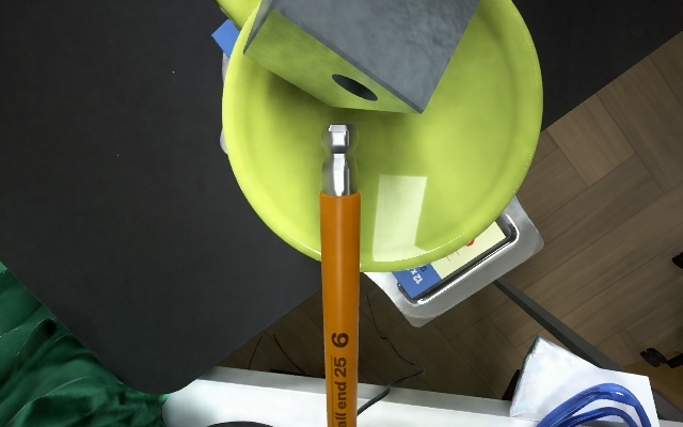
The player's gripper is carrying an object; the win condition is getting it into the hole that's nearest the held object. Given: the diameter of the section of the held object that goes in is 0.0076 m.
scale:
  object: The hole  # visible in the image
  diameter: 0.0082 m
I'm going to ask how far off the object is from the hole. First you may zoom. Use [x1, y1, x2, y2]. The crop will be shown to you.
[170, 50, 430, 310]
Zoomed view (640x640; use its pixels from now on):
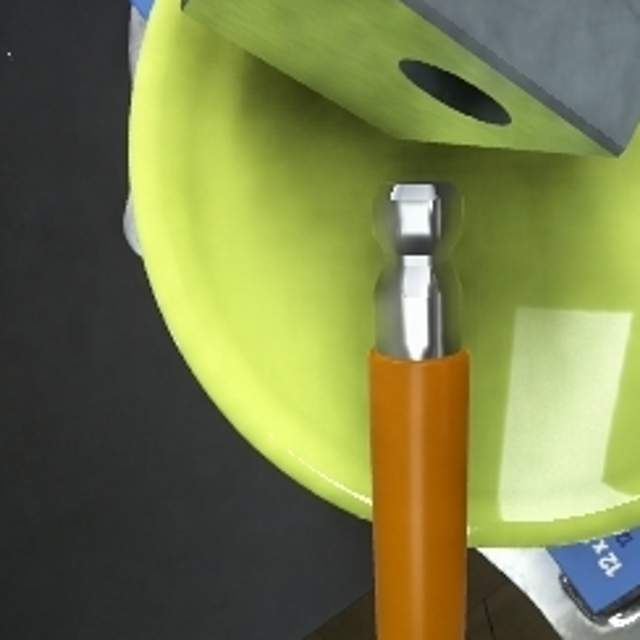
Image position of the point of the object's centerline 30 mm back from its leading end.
(419, 565)
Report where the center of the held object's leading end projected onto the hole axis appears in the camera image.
(416, 180)
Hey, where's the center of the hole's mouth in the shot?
(455, 93)
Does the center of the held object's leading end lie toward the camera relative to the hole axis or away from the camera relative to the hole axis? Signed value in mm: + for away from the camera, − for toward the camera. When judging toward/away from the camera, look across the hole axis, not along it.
0.5
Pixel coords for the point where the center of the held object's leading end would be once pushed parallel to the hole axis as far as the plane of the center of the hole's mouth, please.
(455, 96)
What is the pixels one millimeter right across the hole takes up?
15.5
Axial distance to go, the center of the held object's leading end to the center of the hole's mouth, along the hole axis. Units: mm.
5.9 mm
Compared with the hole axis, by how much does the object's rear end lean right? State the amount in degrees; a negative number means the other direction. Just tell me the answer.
25.9
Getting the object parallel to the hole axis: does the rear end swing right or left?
Left
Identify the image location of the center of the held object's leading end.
(417, 181)
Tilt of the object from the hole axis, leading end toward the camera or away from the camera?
Toward
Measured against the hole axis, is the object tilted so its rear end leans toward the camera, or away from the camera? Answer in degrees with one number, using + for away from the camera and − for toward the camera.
6.7
